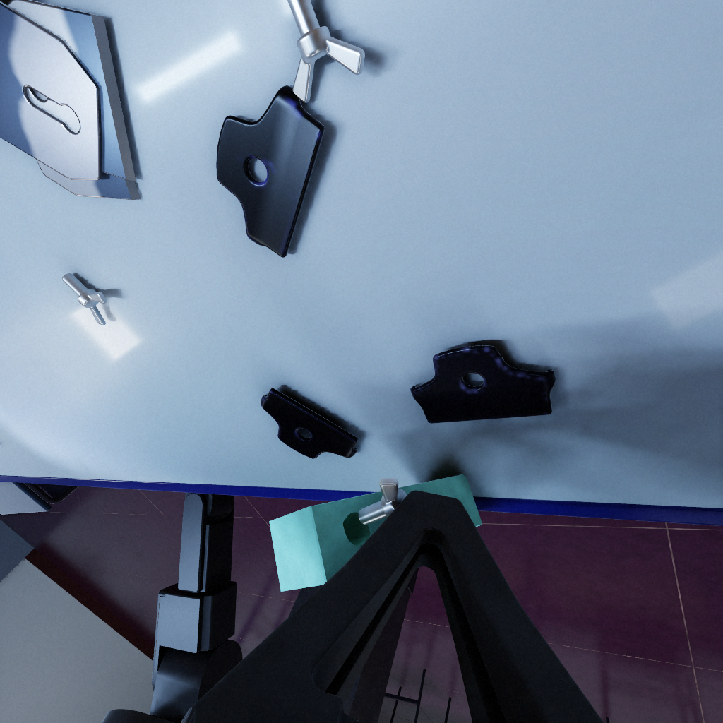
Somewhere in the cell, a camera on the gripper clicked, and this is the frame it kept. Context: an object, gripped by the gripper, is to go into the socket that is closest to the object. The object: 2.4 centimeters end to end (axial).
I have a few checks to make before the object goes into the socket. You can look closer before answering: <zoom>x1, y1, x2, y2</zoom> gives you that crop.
<zoom>320, 450, 470, 600</zoom>
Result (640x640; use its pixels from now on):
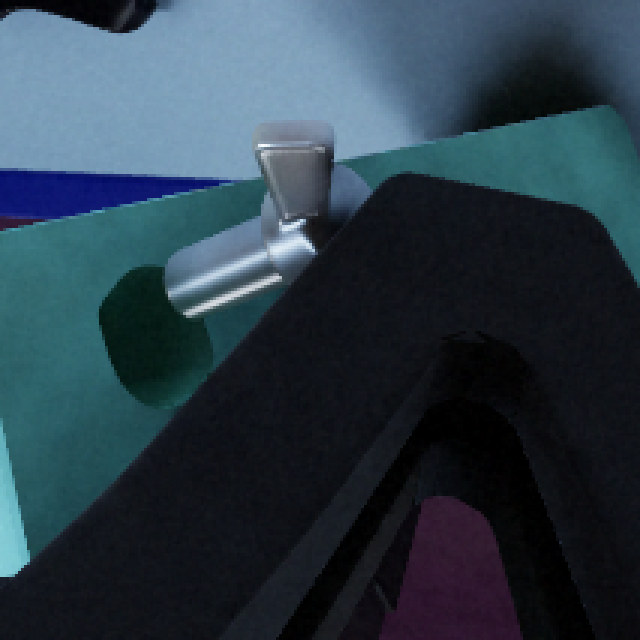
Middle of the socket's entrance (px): (157, 335)
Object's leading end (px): (184, 287)
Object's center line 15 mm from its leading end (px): (332, 226)
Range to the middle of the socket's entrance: 14.0 cm
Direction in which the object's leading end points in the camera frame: [-0.66, 0.49, 0.57]
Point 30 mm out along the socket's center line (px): (462, 249)
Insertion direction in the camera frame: [-0.65, 0.43, 0.63]
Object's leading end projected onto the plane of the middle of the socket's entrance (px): (143, 299)
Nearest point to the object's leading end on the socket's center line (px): (199, 323)
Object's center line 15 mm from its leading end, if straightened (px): (330, 243)
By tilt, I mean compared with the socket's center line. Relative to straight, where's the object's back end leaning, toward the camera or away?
It's leaning away from the camera.
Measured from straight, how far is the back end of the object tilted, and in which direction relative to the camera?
3°, away from the camera
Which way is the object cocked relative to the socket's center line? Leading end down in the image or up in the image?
Down
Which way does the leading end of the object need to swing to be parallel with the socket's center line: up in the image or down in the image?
Up
